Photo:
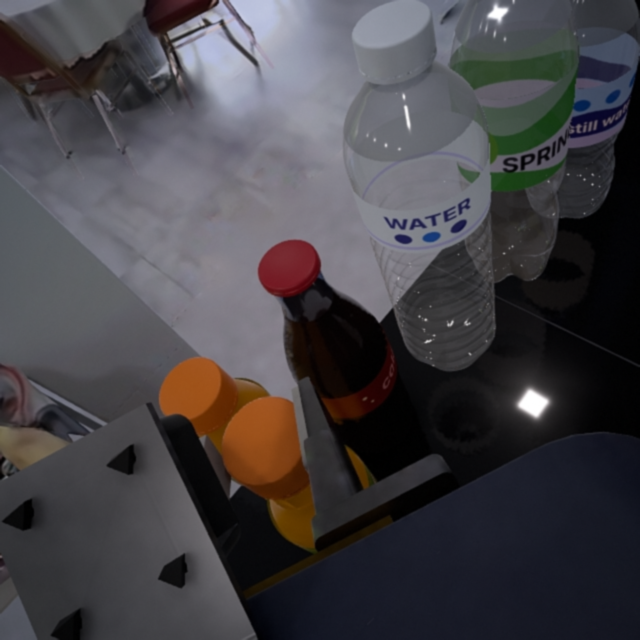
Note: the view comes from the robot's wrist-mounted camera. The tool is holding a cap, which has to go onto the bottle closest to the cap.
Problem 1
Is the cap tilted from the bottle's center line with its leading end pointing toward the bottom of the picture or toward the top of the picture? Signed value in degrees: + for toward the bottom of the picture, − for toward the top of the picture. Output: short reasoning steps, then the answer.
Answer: Leading end at (281, 454)
10 mm back along its center line: (271, 445)
If it were straight, that would be at (271, 445)
The difference has a component of 0.1 px toward the top of the picture
At about 2.78 px/mm, that's 0.1 / 2.78 = 0.0 mm
Its rear end leans asin(0.0 / 10) = 0° that way
So: 0
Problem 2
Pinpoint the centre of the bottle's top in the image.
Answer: (286, 465)
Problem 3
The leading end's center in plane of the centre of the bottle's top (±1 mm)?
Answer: No
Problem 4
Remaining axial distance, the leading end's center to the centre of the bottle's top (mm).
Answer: 13.6 mm
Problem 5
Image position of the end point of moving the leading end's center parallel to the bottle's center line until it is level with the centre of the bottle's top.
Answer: (294, 465)
